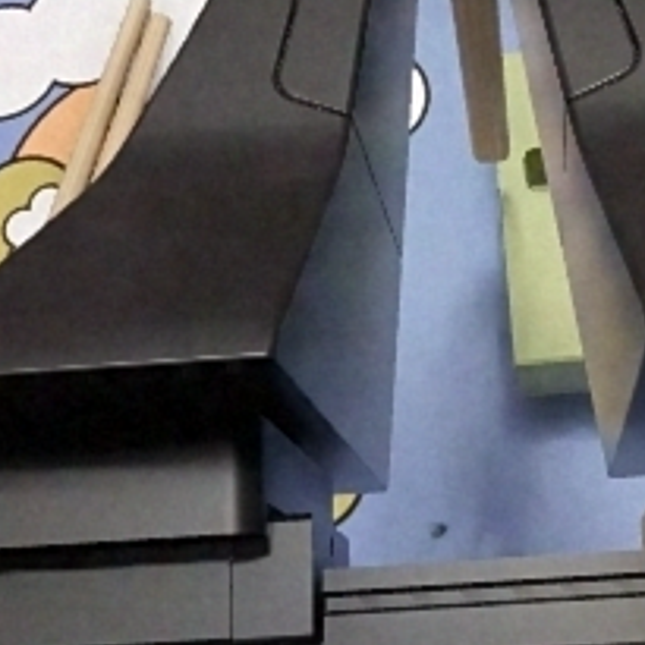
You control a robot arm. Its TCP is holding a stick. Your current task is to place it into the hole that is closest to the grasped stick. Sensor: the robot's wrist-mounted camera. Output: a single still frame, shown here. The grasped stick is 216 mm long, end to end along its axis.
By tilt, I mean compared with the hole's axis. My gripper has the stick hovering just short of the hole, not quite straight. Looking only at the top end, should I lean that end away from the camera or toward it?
Toward the camera.
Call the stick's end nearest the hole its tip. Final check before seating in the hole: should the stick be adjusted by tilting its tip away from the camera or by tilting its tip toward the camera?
It should be adjusted by tilting its tip 2° away from the camera.
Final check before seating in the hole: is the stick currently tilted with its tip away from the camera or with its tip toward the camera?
It is tilted with its tip 2° toward the camera.
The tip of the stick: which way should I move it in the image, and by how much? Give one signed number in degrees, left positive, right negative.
-2°
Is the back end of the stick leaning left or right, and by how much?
Right, 2°
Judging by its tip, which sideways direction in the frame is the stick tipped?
Left
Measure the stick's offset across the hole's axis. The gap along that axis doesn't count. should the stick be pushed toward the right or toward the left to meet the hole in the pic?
toward the right
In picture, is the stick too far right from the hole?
No
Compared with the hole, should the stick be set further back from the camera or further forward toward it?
Further back
